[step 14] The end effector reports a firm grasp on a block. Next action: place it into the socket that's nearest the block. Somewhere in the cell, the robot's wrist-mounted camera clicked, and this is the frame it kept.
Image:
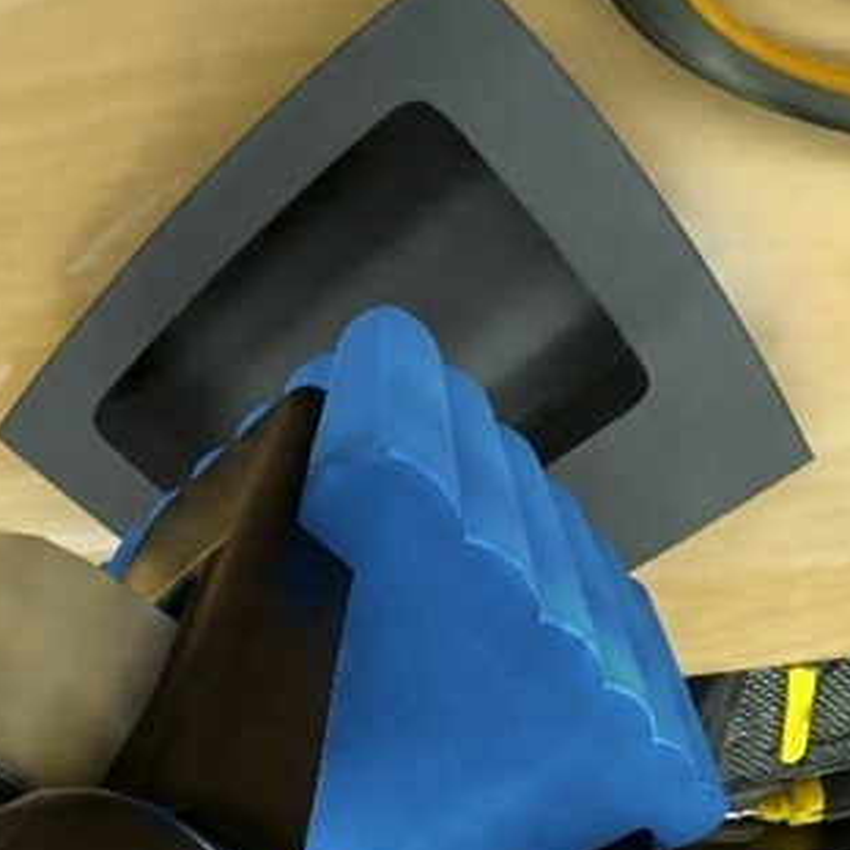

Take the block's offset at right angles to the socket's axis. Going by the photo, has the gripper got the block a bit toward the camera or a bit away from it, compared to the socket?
A bit away from the camera, 13.7 mm.
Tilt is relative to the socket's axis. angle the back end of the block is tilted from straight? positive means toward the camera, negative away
+2°
